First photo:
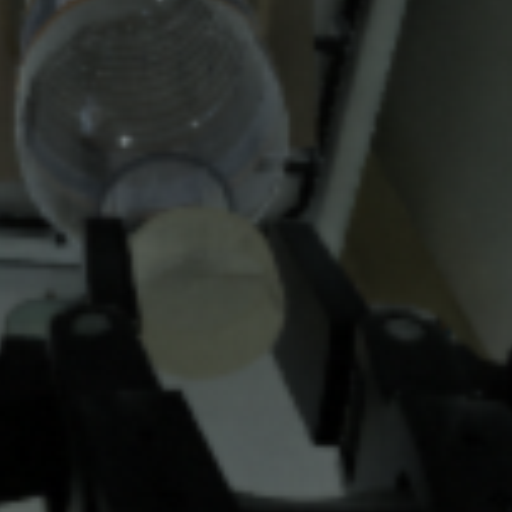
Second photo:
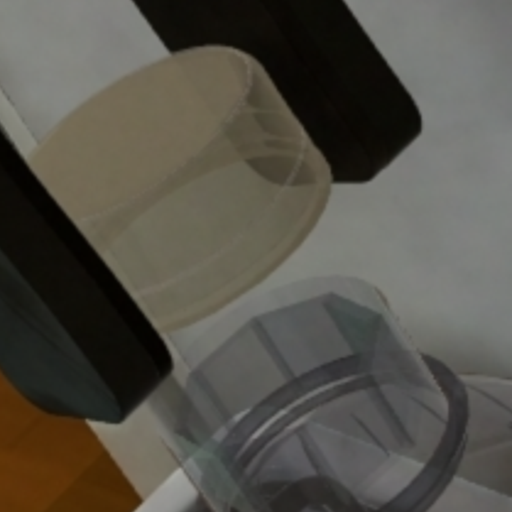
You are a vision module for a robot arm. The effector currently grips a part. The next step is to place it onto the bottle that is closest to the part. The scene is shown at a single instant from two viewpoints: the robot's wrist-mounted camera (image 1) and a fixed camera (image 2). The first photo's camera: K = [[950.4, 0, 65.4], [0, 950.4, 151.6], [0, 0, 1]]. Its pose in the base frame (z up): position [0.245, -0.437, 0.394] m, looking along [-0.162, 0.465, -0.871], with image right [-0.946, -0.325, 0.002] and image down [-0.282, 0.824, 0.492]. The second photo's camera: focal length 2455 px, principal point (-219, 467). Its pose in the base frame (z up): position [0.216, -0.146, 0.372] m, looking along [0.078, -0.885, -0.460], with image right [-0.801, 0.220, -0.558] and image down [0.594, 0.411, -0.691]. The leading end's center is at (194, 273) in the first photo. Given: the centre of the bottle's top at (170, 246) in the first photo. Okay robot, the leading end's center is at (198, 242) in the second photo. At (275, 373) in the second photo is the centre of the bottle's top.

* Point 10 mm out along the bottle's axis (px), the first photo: (175, 278)
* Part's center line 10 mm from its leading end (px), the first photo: (202, 308)
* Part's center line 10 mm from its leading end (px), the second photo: (145, 161)
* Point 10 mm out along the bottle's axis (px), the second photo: (225, 297)
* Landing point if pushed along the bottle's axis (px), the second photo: (267, 347)
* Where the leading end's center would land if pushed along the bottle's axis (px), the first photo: (185, 229)
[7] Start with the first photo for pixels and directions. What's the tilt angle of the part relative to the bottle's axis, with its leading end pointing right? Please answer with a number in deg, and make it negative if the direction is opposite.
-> -1
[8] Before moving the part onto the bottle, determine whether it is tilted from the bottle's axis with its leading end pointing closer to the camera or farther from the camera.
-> Farther
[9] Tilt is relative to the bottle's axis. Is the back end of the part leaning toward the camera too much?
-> Yes
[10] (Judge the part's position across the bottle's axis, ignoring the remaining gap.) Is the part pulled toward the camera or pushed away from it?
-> pulled
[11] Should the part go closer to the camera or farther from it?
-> Farther
